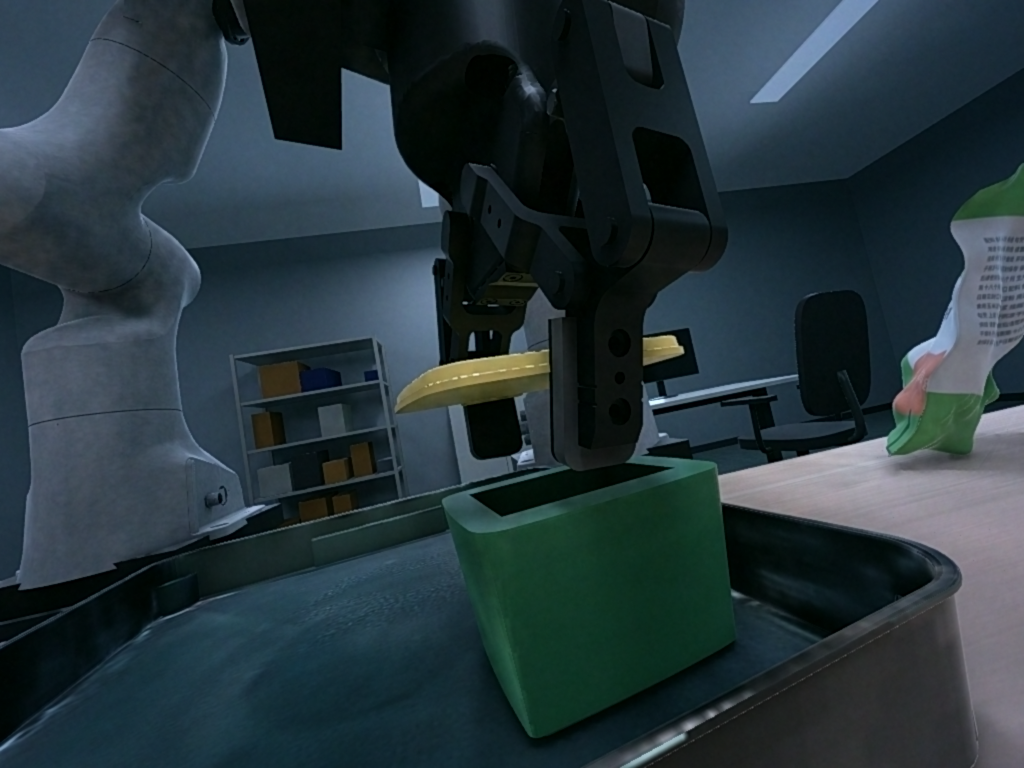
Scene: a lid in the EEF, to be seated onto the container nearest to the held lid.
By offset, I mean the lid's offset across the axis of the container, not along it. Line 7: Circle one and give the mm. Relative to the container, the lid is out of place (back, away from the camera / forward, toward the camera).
Forward, toward the camera, 3 mm
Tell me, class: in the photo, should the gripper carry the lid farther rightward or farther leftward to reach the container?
It should carry it farther rightward.
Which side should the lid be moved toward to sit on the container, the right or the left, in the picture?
right
